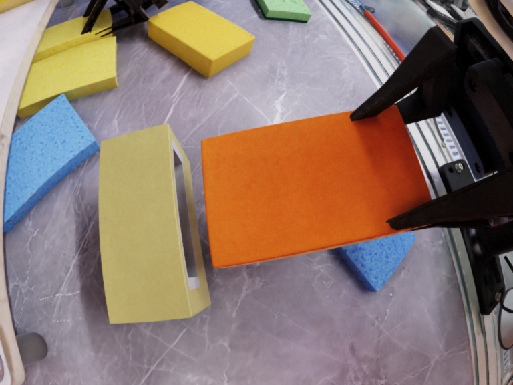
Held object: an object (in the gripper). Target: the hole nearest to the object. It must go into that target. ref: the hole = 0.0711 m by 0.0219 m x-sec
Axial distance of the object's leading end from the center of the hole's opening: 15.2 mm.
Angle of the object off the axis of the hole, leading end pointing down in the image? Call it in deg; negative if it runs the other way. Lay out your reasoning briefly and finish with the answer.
Leading end at (209, 203)
50 mm back along its center line: (301, 186)
If it were straight, that would be at (299, 186)
The difference has a component of 0.6 px down in the image
At about 1.87 px/mm, that's 0.6 / 1.87 = 0.3 mm
Its back end leans asin(0.3 / 50) = 0° that way
Answer: 0
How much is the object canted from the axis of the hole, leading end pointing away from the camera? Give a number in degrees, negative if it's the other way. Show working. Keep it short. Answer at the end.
If it were straight, the object would be seen about 83° from end-on
It's seen about 73° from end-on
Its back end leans 83 - 73 = 10° closer to the camera, so its leading end points farther from the camera
Answer: +10
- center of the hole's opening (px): (183, 212)
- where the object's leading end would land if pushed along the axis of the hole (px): (182, 208)
